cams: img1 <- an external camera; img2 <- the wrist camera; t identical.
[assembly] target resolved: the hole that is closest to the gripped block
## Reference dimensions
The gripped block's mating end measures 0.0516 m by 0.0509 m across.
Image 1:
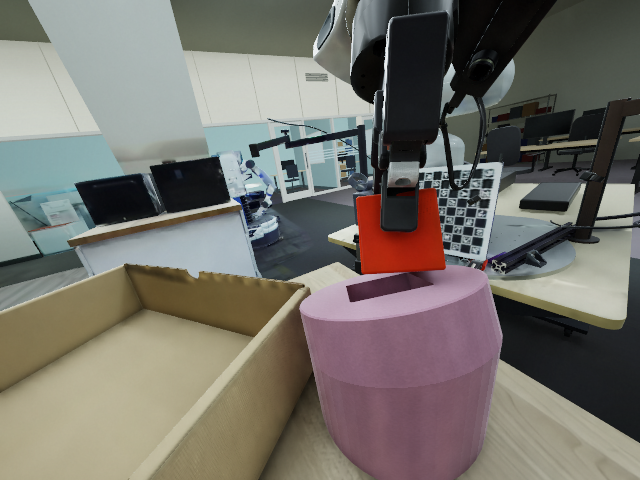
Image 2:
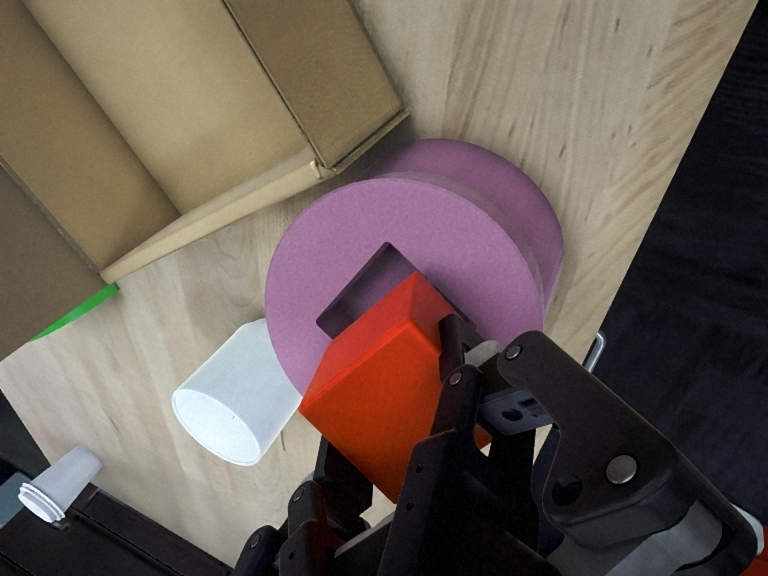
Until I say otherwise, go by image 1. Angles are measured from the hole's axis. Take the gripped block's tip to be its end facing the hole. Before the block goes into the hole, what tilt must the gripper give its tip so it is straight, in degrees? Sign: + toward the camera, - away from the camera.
-8°
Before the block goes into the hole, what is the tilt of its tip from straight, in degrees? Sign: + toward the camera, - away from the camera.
+8°
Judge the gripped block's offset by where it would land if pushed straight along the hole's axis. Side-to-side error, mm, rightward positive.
12.5 mm
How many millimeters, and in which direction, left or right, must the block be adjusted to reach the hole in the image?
12.5 mm, left
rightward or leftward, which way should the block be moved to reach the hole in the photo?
leftward
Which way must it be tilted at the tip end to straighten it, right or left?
right
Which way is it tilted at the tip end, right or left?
left
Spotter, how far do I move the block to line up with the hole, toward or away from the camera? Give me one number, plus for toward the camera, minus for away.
+4.0 mm
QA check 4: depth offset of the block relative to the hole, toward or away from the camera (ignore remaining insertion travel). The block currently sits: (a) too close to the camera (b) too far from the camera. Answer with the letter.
b
